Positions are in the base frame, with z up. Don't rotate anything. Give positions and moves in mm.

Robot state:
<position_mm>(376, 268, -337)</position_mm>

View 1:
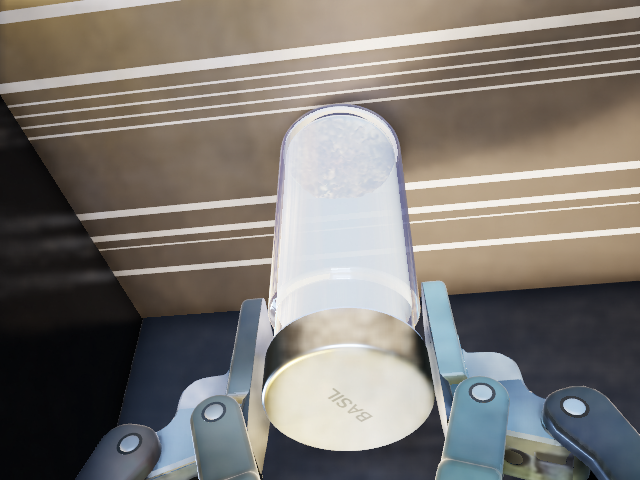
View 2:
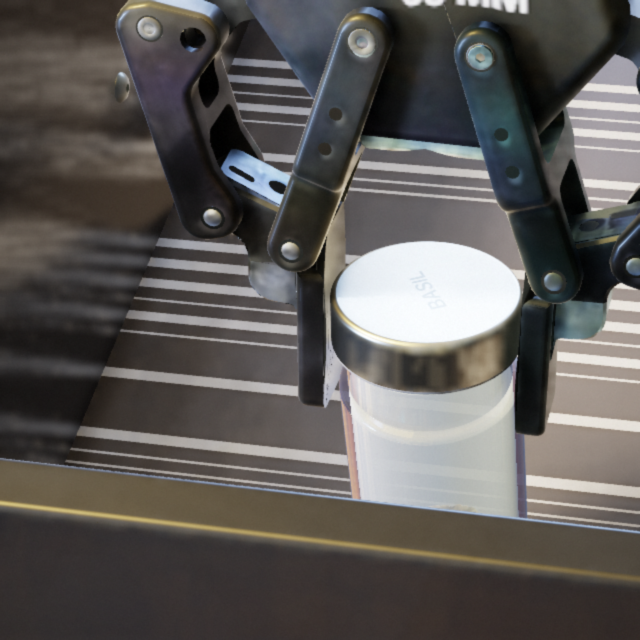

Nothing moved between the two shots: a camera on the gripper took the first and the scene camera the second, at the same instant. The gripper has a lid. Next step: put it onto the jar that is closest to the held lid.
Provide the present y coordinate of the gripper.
268 mm
